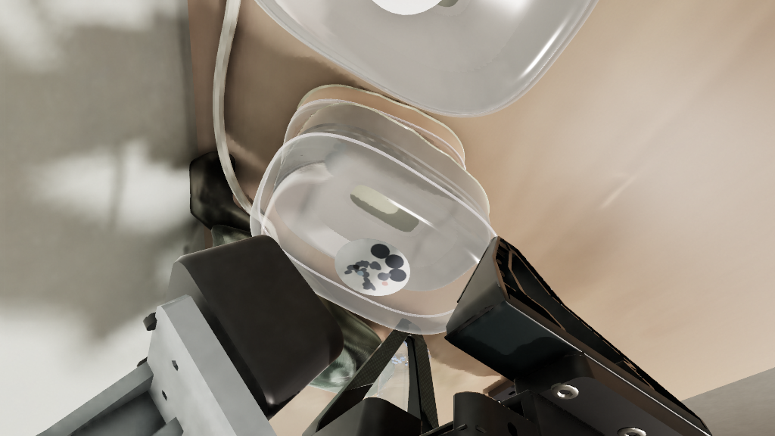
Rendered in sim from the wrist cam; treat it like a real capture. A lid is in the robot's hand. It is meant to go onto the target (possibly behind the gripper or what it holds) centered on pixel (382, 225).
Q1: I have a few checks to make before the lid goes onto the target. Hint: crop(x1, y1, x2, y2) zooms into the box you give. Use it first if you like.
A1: crop(190, 30, 560, 400)
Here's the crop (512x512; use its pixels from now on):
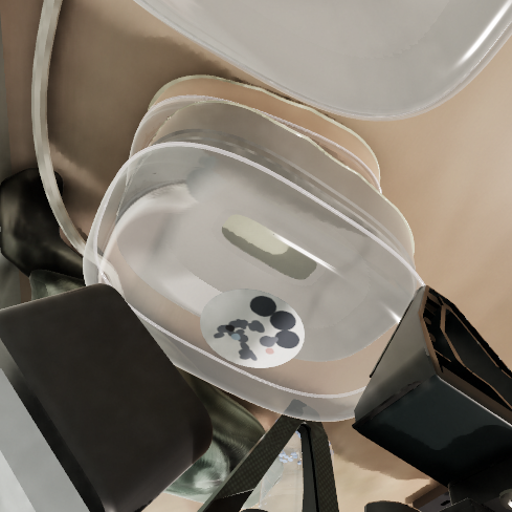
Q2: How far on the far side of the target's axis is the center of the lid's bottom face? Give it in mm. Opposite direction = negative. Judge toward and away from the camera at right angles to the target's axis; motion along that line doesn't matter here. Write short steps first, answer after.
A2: Leading end at (261, 292), target at (265, 270)
Gap along the axis ≈ 17.0 mm
Pushed straight on, it lands at (266, 267)
Its miss has a component of 3.1 px closer to the camera
Scale that way ≈ 1.79 px/mm
Offset = 3.1 / 1.79 = 1.7 mm
Answer: -1.7
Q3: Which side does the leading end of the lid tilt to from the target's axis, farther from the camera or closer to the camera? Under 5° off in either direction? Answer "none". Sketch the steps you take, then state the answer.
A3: If it were straight, the lid would be seen about 41° from end-on
It's seen about 39° from end-on
Its back end leans 41 - 39 = 2° closer to the camera, so its leading end points farther from the camera
Answer: none
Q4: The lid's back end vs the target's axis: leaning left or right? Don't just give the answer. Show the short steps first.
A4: Leading end at (261, 292)
20 mm back along its center line: (252, 326)
If it were straight, that would be at (254, 328)
The difference has a component of 2.5 px left
At about 2.75 px/mm, that's 2.5 / 2.75 = 0.9 mm
Its back end leans asin(0.9 / 20) = 3° that way, so its leading end points right
Answer: left
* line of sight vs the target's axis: 38°
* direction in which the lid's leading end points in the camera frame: [0.14, -0.55, 0.83]
